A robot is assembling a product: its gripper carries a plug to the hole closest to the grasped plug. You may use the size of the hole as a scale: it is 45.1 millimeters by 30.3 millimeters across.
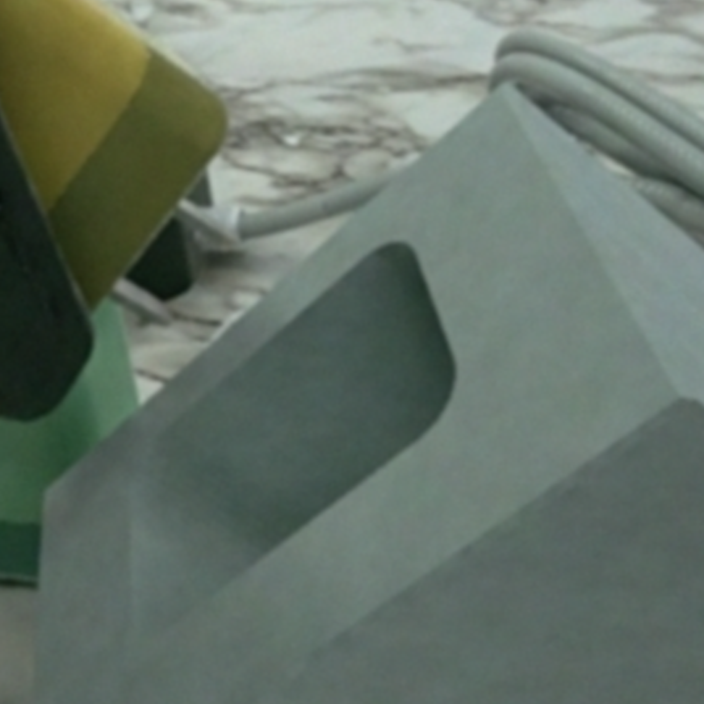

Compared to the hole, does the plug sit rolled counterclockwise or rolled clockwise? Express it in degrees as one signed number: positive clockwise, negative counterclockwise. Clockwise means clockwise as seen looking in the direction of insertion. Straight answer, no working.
-14
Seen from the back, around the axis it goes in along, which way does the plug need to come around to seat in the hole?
Clockwise
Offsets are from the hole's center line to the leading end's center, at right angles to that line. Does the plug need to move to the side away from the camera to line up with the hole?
No
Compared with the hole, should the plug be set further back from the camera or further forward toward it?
Further forward
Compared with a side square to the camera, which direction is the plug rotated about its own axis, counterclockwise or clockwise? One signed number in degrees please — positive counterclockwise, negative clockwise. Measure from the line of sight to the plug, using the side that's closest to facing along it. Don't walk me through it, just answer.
-13
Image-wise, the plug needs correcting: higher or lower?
Lower
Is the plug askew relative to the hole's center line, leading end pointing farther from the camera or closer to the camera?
Farther
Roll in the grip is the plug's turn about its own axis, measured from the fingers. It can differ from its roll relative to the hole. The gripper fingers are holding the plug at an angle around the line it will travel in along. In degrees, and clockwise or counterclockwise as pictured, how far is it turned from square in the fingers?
6 degrees, counterclockwise
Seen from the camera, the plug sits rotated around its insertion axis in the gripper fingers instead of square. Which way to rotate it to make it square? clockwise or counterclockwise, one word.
clockwise
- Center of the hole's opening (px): (270, 435)
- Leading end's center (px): (197, 278)
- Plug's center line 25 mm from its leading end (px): (43, 187)
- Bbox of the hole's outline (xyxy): [129, 221, 470, 657]
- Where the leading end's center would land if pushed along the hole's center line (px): (226, 299)
